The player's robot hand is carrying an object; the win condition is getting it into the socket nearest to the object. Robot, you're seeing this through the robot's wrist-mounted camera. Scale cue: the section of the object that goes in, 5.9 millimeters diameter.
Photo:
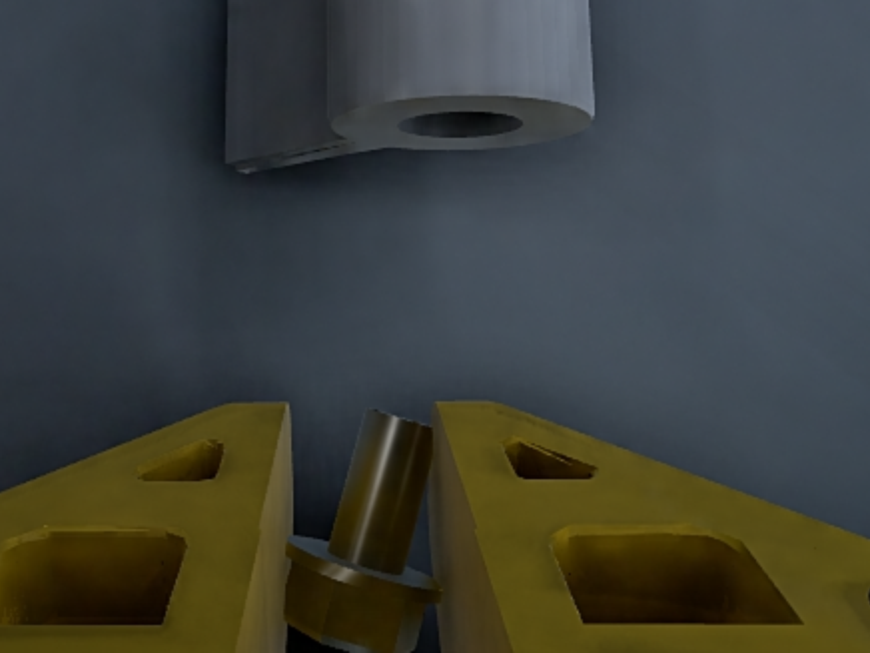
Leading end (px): [402, 418]
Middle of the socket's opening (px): [460, 125]
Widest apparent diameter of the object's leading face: 78 px
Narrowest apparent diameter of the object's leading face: 1 px
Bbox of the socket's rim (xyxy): [397, 111, 523, 137]
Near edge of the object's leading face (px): [401, 418]
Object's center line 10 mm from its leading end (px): [368, 548]
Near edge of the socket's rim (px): [461, 111]
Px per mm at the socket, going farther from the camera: 2.8
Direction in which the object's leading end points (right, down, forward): [0.28, -0.93, 0.22]
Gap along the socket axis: 21.7 mm
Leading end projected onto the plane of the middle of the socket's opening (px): [398, 145]
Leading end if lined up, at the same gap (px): [468, 420]
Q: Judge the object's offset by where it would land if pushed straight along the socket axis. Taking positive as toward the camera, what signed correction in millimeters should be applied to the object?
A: +7.5 mm
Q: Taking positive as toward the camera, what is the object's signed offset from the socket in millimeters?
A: -7.5 mm
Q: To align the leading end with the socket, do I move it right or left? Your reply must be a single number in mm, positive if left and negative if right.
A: -4.9
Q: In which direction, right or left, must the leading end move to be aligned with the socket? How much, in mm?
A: 4.9 mm right
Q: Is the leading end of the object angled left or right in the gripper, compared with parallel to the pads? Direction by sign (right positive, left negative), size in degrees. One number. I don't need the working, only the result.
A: +16
